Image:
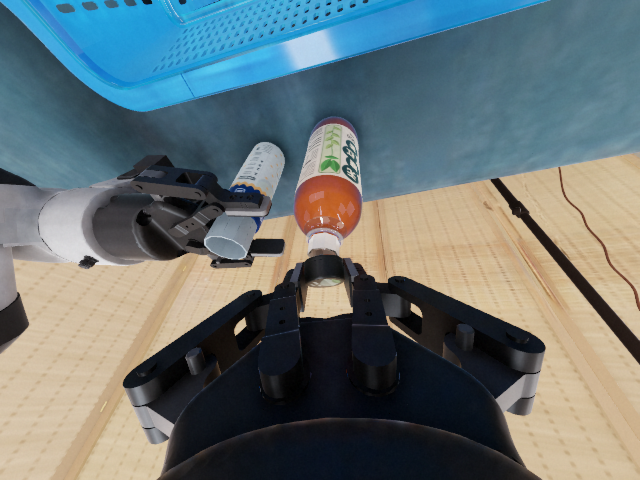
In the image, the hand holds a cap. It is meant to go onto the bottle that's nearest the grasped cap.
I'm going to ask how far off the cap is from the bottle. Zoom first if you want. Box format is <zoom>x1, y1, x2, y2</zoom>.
<zoom>270, 210, 370, 310</zoom>
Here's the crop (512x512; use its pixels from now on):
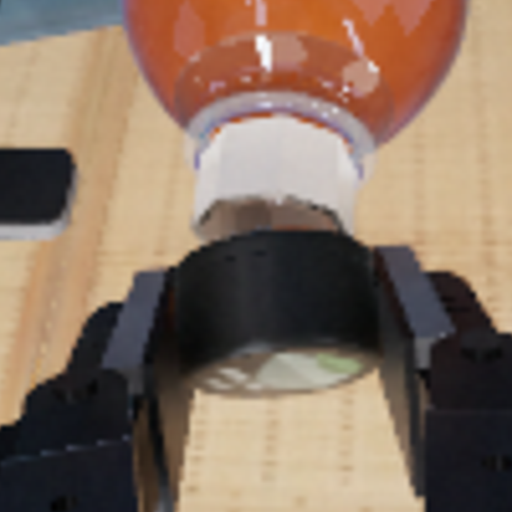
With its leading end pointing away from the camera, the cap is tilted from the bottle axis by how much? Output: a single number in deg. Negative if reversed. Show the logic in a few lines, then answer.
Leading end at (272, 265)
10 mm back along its center line: (278, 328)
If it were straight, that would be at (267, 324)
The difference has a component of 4.8 px further from the camera
At about 3.07 px/mm, that's 4.8 / 3.07 = 1.6 mm
Its back end leans asin(1.6 / 10) = 9° that way, so its leading end points nearer to the camera
Answer: -9
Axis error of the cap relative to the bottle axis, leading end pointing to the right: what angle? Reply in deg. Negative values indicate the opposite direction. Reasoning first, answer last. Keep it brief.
Leading end at (272, 265)
10 mm back along its center line: (278, 328)
If it were straight, that would be at (267, 324)
The difference has a component of 12.0 px to the right
At about 6.75 px/mm, that's 12.0 / 6.75 = 1.8 mm
Its back end leans asin(1.8 / 10) = 10° that way, so its leading end points to the left
Answer: -10
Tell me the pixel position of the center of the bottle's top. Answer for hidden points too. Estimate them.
(272, 237)
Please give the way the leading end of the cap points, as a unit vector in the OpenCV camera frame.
[-0.09, -0.88, 0.46]
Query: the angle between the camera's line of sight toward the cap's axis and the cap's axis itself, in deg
69
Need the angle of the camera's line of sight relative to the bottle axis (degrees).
58
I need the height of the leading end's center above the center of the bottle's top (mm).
3.9
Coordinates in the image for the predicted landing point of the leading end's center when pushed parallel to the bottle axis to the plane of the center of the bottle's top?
(274, 244)
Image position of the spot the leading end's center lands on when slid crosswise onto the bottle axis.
(270, 259)
